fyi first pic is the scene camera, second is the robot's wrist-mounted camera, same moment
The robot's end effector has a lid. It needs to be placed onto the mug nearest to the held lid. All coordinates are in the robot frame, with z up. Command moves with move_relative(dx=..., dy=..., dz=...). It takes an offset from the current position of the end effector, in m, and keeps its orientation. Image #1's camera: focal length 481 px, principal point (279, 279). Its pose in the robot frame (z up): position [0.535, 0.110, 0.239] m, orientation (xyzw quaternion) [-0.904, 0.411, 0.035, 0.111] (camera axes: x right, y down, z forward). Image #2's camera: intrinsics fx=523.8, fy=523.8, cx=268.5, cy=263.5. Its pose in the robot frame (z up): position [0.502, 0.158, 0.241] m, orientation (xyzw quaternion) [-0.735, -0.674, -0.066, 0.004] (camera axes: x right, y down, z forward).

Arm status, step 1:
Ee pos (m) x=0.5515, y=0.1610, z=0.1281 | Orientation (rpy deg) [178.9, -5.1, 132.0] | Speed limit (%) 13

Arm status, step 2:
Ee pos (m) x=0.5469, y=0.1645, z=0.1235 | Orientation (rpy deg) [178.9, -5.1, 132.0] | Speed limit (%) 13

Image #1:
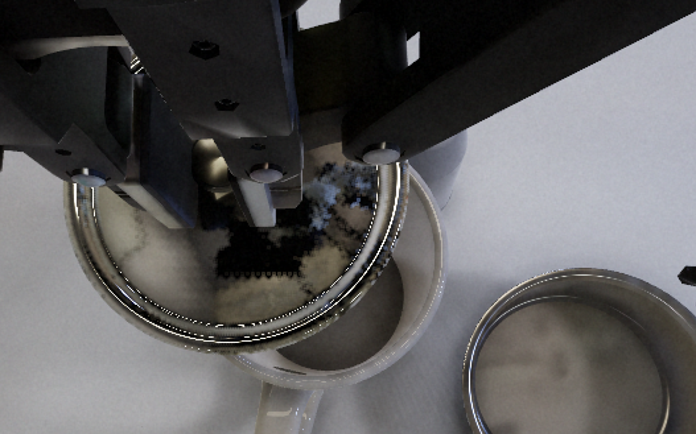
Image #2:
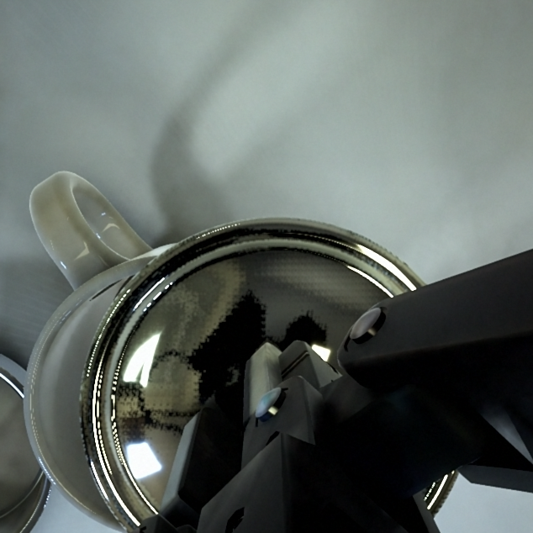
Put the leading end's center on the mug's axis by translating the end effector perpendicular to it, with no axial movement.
move_relative(dx=0.0000, dy=-0.0268, dz=0.0000)
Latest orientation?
[178.9, -5.1, 132.0]
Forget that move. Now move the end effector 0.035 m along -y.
move_relative(dx=0.0000, dy=-0.0350, dz=0.0000)
